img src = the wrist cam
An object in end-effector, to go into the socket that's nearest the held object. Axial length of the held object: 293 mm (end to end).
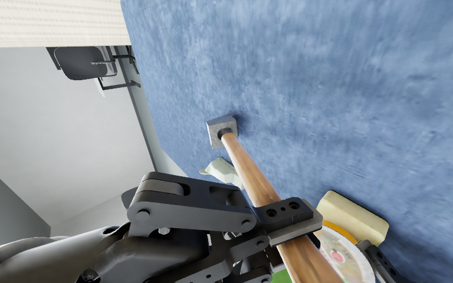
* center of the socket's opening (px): [225, 134]

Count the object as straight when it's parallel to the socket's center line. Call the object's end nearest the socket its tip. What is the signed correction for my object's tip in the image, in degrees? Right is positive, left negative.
-2°

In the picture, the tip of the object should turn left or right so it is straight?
left
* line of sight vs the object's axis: 22°

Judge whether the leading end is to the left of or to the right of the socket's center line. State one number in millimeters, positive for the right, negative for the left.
1.4
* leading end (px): [228, 137]
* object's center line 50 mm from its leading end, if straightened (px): [235, 148]
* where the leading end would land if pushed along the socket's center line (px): [226, 135]
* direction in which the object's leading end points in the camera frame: [-0.18, -0.34, 0.92]

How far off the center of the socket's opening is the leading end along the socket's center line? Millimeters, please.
Can't tell exactly at this size: roughly 0 to 22 mm. A closer look would help.
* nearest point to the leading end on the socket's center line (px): [227, 136]
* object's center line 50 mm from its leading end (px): [234, 148]
